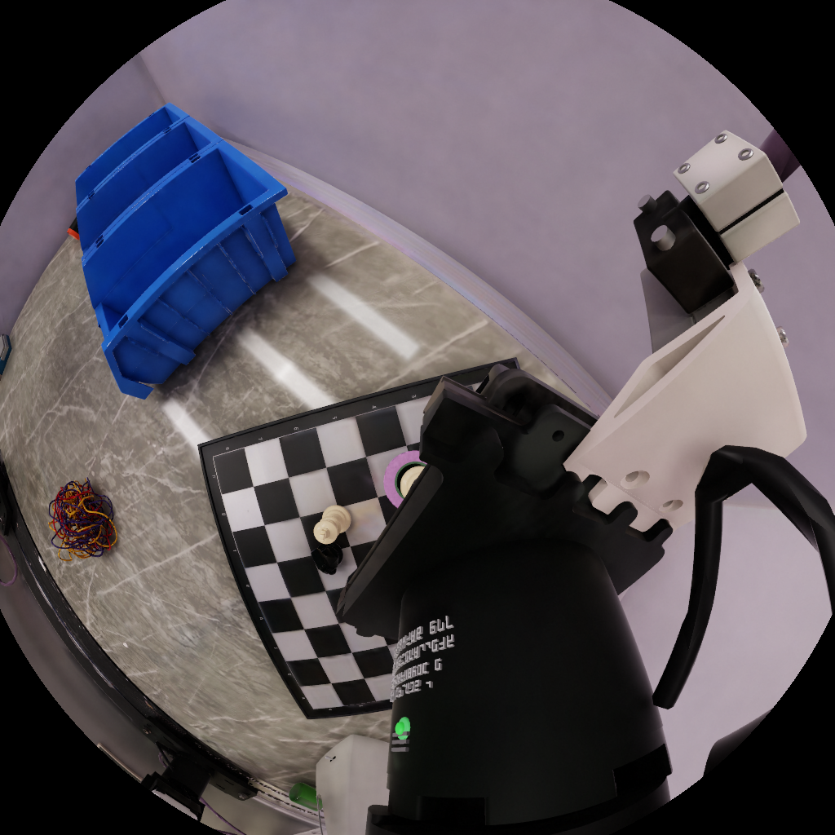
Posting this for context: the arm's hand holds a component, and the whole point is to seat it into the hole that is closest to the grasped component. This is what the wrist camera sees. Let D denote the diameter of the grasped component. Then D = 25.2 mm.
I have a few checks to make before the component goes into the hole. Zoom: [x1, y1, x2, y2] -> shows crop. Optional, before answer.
[370, 430, 470, 530]
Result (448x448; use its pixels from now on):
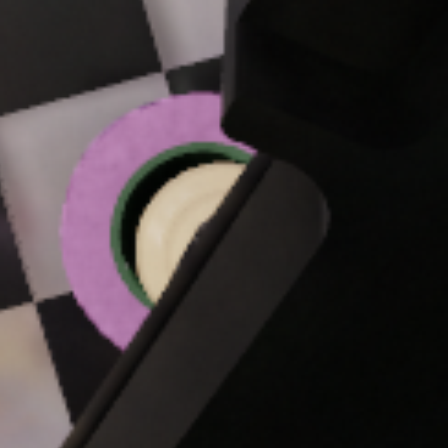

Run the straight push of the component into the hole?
No. Tilt the component's tail end 7.1° left and 3.7° up in the image, pivoting on its leading end. Then slide it straight in.
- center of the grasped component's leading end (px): [219, 246]
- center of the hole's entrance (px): [204, 234]
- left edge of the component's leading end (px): [133, 248]
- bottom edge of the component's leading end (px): [217, 329]
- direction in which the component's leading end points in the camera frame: [-0.21, 0.06, 0.98]
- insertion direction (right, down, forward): [-0.09, 0.13, 0.99]
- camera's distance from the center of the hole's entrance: 22.9 cm

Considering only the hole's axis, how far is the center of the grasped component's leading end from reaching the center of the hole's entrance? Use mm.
Hard to tell when looking along the axis: roughly 17 to 41 mm. A look from the side would settle it.
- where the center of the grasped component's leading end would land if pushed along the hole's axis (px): [206, 235]
